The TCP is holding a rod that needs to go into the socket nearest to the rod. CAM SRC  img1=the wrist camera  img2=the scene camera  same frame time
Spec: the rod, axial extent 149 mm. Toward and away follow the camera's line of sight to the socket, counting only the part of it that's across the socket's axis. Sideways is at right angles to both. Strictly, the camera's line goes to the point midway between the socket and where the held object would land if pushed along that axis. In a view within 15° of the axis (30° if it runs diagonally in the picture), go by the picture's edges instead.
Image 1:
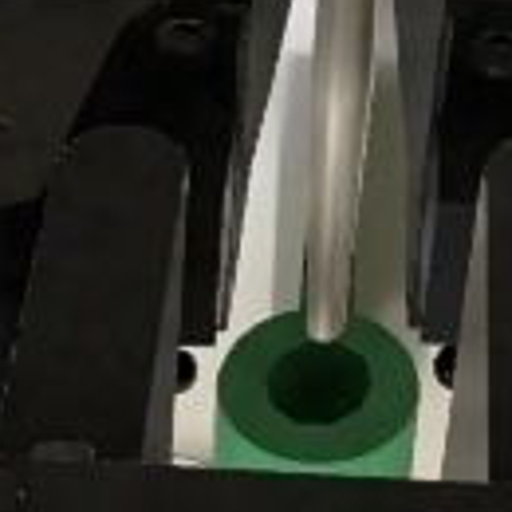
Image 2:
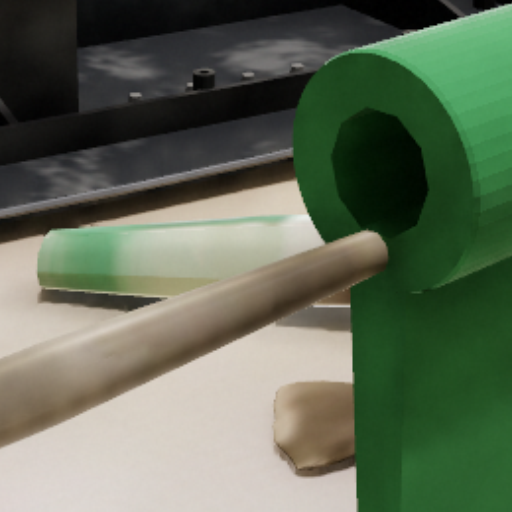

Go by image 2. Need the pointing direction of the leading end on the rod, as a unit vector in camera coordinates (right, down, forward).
[0.74, -0.17, 0.65]
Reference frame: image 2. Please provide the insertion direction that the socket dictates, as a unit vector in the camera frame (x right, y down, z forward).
[0.74, -0.17, 0.65]
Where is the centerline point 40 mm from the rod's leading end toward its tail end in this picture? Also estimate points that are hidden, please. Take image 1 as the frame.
(345, 39)
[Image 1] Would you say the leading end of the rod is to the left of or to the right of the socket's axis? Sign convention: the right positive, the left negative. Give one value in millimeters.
0
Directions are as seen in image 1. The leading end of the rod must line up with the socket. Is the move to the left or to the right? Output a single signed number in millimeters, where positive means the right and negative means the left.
0
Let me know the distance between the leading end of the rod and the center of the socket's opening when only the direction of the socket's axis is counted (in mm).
1 mm
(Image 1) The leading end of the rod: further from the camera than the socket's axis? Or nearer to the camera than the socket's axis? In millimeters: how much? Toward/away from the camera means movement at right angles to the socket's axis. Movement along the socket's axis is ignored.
further, 7 mm
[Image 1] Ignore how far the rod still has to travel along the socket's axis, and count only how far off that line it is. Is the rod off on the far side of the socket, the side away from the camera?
Yes
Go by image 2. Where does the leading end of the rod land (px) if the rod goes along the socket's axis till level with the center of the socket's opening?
(375, 250)
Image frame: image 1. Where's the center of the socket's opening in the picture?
(319, 382)
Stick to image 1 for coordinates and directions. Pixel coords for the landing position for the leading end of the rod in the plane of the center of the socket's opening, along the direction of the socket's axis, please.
(324, 330)
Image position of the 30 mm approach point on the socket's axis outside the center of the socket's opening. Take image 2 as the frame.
(111, 268)
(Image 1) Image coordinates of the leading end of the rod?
(325, 327)
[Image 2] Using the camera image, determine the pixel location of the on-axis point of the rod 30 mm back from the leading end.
(108, 359)
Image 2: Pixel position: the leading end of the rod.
(371, 252)
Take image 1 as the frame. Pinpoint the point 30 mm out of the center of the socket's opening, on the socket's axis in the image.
(335, 169)
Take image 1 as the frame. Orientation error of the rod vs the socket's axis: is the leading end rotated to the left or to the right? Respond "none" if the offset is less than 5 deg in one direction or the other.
none
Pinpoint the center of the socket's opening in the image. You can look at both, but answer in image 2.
(378, 173)
